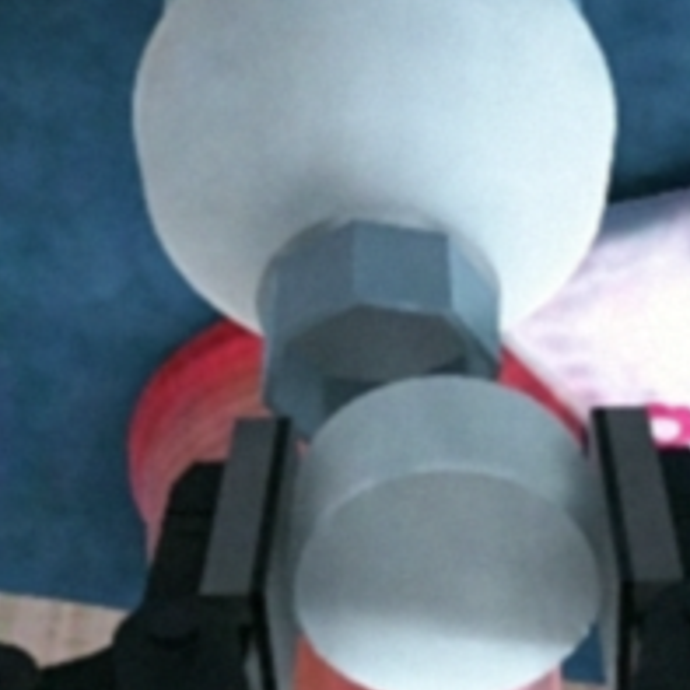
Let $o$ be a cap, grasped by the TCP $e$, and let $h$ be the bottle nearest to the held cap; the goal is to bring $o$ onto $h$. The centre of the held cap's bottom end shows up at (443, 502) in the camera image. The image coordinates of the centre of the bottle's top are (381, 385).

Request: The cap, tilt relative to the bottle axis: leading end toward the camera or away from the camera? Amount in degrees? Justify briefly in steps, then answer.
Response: If it were straight, the cap would be seen about 49° from end-on
It's seen about 37° from end-on
Its tail end leans 49 - 37 = 12° toward the camera, so its leading end points away from the camera
=> away, 12 degrees

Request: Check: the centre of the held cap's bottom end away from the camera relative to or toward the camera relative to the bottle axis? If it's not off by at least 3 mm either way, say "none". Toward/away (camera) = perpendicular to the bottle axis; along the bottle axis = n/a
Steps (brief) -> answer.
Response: Leading end at (443, 502), bottle at (381, 385)
Gap along the axis ≈ 16.0 mm
Pushed straight on, it lands at (439, 407)
Its miss has a component of 23.2 px away from the camera
Scale that way ≈ 5.65 px/mm
Offset = 23.2 / 5.65 = 4.1 mm
=> away

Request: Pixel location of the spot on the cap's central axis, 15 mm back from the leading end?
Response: (446, 581)

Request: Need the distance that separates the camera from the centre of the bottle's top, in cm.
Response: 20.7 cm

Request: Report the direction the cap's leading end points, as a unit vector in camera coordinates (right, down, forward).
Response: [-0.05, -0.62, 0.78]

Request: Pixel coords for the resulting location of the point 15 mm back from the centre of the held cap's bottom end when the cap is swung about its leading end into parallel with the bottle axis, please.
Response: (448, 600)

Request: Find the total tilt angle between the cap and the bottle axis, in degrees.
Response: 12 degrees
